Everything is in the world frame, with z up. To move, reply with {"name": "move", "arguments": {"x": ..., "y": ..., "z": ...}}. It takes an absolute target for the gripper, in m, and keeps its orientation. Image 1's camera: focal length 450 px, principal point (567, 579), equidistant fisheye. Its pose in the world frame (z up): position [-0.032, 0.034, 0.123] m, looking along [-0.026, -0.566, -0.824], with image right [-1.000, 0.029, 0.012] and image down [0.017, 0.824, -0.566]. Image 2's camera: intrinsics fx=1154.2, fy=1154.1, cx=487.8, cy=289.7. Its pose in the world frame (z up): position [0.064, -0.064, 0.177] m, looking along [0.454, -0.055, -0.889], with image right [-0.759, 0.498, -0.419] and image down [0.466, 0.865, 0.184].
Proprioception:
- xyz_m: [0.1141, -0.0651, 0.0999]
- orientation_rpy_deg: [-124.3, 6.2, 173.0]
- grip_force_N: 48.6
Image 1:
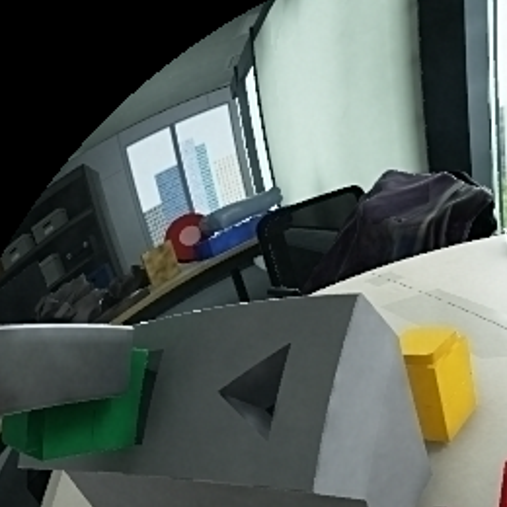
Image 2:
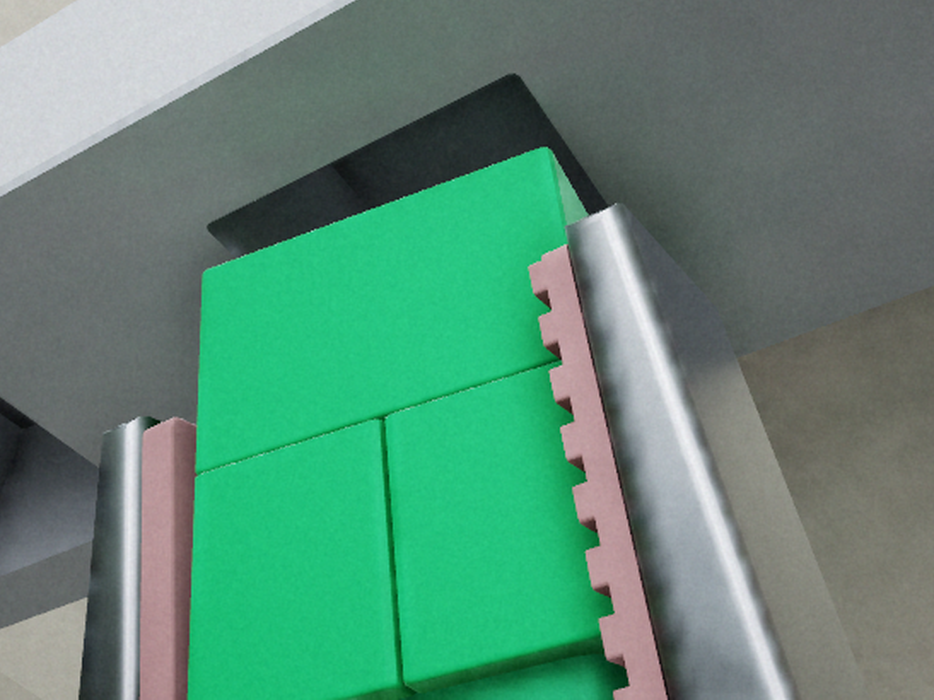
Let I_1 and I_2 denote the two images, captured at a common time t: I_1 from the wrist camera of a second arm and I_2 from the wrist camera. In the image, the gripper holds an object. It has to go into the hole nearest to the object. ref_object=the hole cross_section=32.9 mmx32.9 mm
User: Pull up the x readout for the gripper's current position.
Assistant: 0.1141
